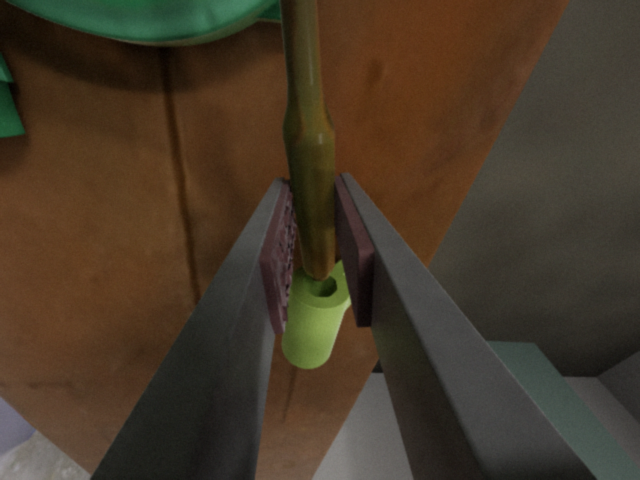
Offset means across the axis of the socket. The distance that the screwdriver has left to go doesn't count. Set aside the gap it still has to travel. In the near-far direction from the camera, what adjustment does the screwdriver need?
Move it nearer the camera.

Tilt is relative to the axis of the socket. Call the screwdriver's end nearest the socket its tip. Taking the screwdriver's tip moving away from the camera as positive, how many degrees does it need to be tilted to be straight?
-10°

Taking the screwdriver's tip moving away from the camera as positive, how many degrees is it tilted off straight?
10°

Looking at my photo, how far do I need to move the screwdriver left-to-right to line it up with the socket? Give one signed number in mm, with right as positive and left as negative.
+1 mm

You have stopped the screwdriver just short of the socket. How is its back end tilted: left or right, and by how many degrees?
Left, 10°

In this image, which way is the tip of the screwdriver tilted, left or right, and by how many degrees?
Right, 10 degrees
